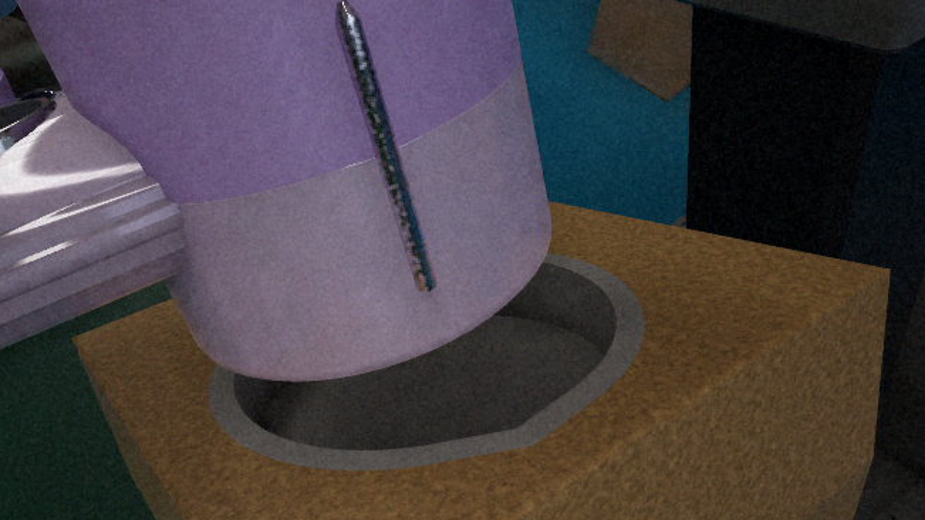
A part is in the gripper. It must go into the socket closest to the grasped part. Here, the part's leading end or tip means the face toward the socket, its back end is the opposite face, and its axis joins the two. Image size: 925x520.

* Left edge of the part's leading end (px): (198,318)
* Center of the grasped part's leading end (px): (369,266)
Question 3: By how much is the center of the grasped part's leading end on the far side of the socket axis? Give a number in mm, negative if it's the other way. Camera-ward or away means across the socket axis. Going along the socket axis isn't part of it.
0
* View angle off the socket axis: 63°
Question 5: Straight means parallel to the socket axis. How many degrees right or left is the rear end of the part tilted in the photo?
5° left.
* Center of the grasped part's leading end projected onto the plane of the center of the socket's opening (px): (386,340)
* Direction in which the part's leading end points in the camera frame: [0.27, 0.81, 0.52]
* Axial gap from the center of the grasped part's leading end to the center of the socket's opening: 15 mm
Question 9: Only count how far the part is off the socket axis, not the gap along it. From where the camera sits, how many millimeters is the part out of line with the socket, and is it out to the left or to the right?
6 mm, to the left
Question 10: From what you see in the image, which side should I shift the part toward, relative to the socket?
The right
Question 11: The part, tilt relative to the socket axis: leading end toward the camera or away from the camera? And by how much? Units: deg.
Away, 7°
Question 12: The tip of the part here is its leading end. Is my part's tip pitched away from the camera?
Yes.
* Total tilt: 9°
